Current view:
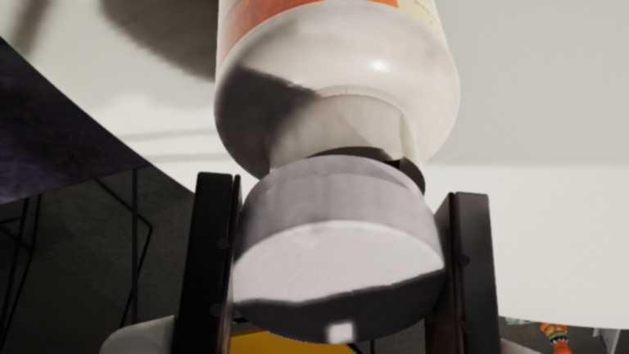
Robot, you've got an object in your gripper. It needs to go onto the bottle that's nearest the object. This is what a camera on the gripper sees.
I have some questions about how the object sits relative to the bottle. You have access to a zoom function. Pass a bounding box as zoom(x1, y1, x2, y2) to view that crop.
zoom(160, 20, 490, 350)
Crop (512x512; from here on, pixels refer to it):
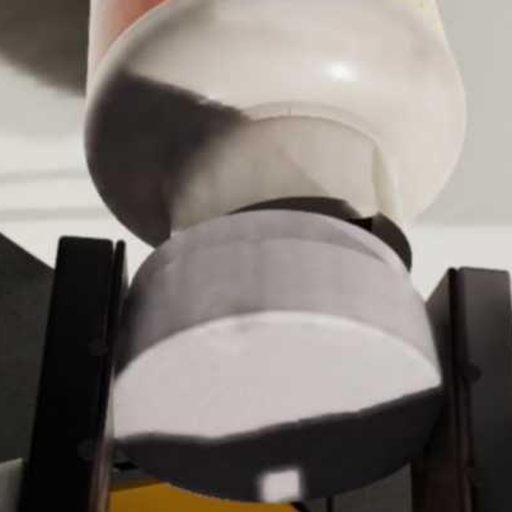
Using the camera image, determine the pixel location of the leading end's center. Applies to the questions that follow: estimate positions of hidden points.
[270, 310]
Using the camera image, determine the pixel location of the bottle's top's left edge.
[172, 290]
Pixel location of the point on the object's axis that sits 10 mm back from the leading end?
[273, 375]
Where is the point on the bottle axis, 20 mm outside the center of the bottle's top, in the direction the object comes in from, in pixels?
[309, 409]
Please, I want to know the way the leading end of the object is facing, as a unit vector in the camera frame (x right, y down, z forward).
[-0.01, -0.73, 0.68]
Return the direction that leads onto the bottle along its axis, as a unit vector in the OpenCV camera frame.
[-0.07, -0.78, 0.63]
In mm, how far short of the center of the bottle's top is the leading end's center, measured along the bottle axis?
6.7 mm
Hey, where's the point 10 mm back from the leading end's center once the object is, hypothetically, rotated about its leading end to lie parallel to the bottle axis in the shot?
[277, 379]
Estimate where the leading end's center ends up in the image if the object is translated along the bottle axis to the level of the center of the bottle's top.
[265, 268]
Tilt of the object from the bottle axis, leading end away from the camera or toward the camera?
away
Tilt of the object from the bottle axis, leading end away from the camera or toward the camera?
away
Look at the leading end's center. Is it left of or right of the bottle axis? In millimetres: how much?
3.4 mm left
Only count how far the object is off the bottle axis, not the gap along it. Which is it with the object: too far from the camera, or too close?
Too close to the camera, 2.3 mm.
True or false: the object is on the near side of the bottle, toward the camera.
True
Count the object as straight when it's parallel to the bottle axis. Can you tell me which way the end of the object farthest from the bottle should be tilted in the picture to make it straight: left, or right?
Right
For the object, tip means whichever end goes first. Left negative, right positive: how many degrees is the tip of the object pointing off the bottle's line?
3°
